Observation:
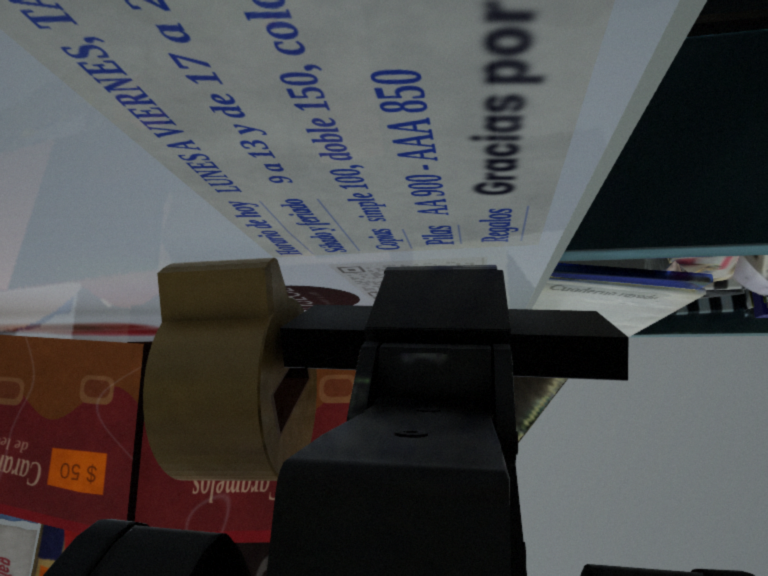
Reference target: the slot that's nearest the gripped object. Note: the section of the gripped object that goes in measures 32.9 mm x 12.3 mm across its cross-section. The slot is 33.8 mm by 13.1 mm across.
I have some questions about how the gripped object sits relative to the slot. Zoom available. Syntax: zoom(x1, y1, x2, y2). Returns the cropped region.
zoom(210, 116, 670, 576)
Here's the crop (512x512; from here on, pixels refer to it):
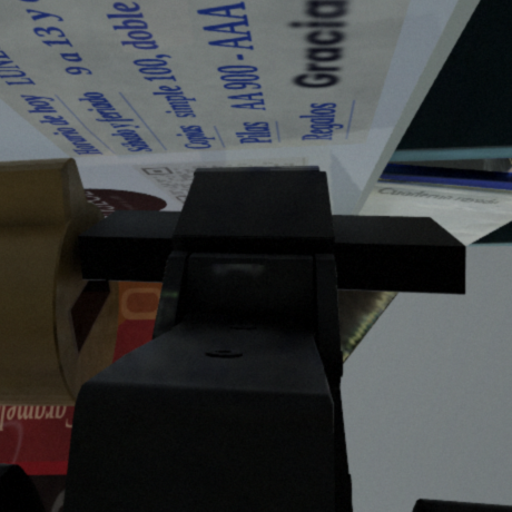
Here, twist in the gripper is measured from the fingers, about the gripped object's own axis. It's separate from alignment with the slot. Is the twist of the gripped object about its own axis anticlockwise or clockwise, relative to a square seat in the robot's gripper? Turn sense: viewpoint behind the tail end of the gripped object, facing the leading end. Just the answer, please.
clockwise
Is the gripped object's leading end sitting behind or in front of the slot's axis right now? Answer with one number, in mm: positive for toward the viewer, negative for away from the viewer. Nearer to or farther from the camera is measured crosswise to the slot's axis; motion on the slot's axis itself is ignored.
-1.2
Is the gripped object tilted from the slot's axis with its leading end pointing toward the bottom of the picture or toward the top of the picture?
up
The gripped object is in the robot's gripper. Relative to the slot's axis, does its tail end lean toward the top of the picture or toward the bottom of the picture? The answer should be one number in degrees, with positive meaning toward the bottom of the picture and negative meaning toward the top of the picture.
+3.5
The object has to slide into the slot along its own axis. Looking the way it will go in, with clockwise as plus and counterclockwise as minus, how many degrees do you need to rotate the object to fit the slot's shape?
-8.8°
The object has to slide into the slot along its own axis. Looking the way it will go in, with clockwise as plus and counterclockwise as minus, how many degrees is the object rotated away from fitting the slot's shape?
+8.8°
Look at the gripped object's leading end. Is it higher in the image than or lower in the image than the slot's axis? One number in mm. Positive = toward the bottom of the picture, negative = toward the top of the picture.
-16.8
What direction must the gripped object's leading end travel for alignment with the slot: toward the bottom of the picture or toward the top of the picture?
down
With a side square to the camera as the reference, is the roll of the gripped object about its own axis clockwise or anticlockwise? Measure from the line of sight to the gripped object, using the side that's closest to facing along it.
anticlockwise
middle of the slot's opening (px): (92, 300)
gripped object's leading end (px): (99, 241)
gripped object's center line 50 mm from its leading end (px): (269, 246)
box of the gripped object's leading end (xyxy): [77, 209, 116, 279]
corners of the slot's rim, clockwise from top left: (104, 254), (110, 291), (78, 353), (70, 310)
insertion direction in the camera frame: [-0.99, 0.05, 0.14]
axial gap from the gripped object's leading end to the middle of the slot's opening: 1.7 mm
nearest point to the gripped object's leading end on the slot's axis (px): (98, 299)
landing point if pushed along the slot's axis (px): (93, 241)
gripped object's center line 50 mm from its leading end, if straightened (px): (269, 235)
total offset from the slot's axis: 16.9 mm
